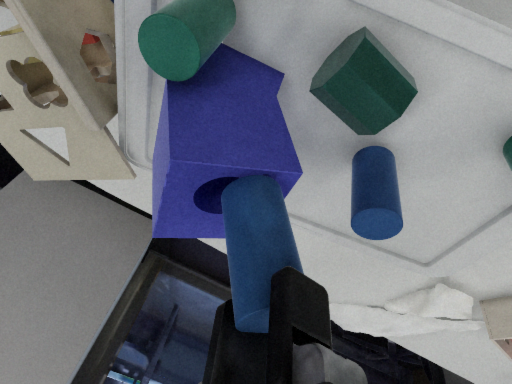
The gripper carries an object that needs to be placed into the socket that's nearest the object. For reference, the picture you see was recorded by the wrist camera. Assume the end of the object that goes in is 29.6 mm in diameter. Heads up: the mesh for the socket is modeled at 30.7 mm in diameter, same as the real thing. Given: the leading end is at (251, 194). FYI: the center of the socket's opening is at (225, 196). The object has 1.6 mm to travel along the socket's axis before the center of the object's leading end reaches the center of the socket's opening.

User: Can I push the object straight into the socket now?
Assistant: Not yet. Swing the object's tail end 3.5 degrees away from the camera, pivoting on its leading end. Shift the object 12.5 mm left. Then guide it straight in.

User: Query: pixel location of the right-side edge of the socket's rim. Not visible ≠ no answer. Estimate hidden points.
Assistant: (256, 190)

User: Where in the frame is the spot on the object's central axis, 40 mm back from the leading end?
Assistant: (266, 271)

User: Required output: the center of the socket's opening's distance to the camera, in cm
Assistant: 15.4 cm

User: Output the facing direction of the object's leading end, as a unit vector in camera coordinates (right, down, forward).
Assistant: [-0.16, -0.77, 0.62]

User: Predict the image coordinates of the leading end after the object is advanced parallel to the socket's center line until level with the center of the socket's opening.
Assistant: (250, 192)

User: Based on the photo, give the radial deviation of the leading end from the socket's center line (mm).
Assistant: 12.5 mm
